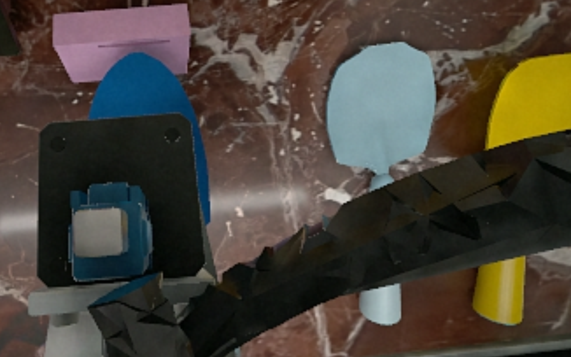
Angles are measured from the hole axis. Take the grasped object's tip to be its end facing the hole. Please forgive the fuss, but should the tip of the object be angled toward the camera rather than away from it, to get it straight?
No
